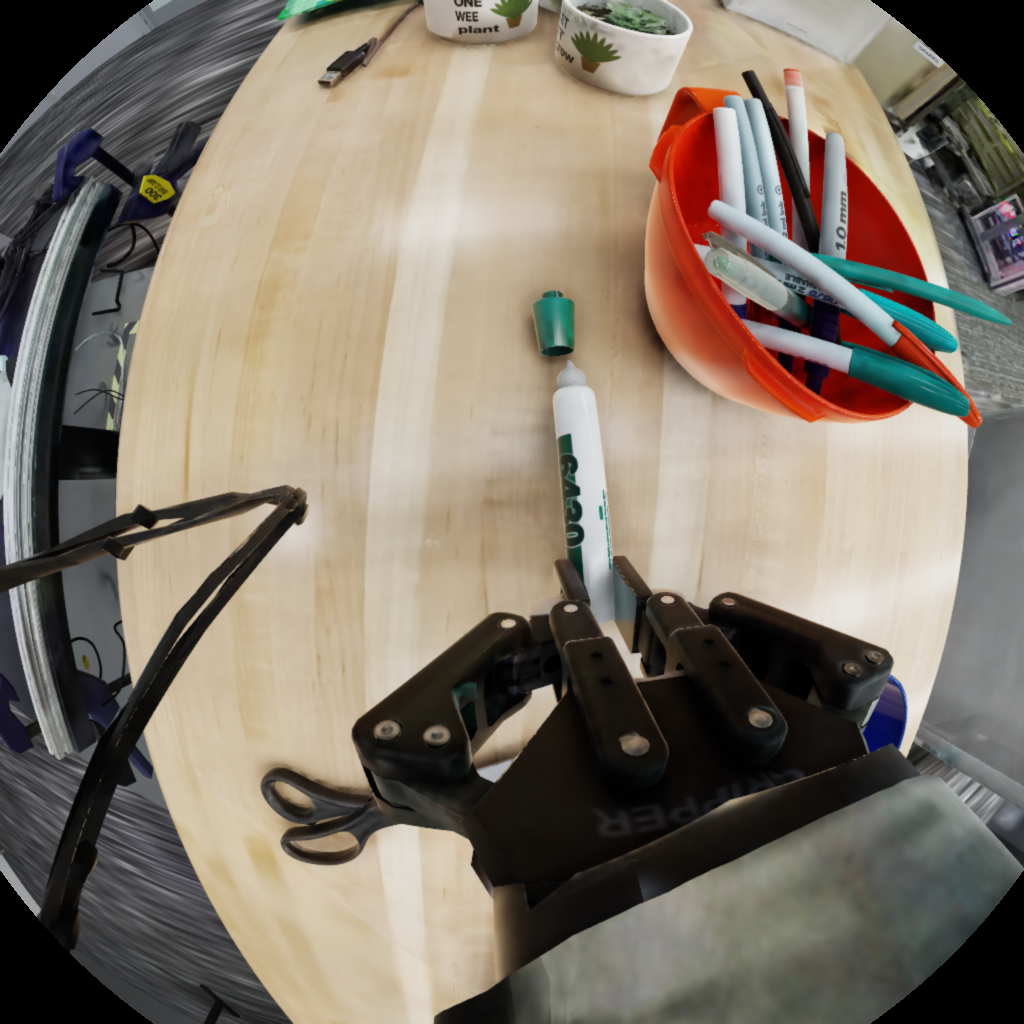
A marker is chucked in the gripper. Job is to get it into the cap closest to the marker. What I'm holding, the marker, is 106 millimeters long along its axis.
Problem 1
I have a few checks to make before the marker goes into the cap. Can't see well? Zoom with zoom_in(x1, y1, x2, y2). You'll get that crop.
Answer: zoom_in(480, 310, 660, 490)
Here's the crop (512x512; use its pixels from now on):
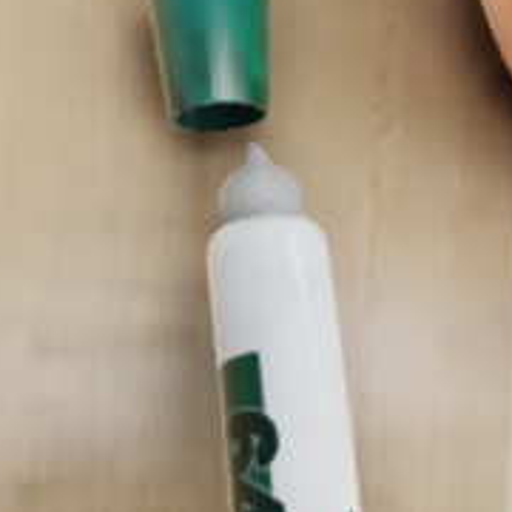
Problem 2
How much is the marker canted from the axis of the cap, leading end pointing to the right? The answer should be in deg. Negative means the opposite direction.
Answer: -2
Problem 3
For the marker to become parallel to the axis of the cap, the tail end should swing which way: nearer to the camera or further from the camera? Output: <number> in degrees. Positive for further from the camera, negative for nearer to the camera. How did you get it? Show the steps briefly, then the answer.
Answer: If it were straight, the marker would be seen about 74° from end-on
It's seen about 64° from end-on
Its tail end leans 74 - 64 = 10° nearer to the camera, so its leading end points further from the camera
So: 10
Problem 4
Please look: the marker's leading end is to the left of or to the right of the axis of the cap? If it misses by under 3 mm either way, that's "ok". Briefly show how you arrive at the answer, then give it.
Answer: Leading end at [253, 143], cap at [220, 117]
Gap along the axis ≈ 5.9 mm
Pushed straight in, it lands at [250, 106]
Its miss has a component of 31.1 px to the right
Scale that way ≈ 6.66 px/mm
Offset = 31.1 / 6.66 = 4.7 mm
So: right
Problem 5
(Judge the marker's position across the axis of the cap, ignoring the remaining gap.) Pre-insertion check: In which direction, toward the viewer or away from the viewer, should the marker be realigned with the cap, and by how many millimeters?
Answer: Away from the viewer, 4.3 mm
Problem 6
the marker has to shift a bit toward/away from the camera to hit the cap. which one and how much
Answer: away, 4.3 mm
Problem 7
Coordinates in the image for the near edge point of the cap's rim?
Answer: [218, 103]
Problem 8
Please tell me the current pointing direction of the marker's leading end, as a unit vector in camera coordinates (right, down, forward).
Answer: [-0.07, -0.99, 0.12]
